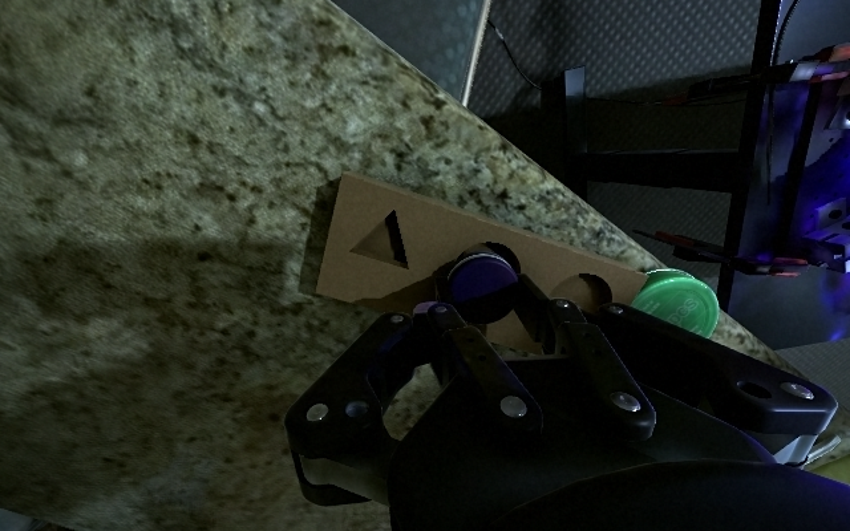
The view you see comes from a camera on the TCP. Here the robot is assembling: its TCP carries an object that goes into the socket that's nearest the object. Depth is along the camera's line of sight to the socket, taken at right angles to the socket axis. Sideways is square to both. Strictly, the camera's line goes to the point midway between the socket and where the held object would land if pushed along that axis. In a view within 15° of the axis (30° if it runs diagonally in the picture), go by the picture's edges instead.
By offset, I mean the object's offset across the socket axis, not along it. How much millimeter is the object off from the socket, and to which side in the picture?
5.7 mm to the left
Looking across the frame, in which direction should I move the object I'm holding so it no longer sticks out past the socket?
To the right.
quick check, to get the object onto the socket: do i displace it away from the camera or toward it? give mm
toward the camera, 1.8 mm
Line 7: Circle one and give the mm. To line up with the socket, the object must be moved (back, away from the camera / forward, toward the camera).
Forward, toward the camera, 1.8 mm
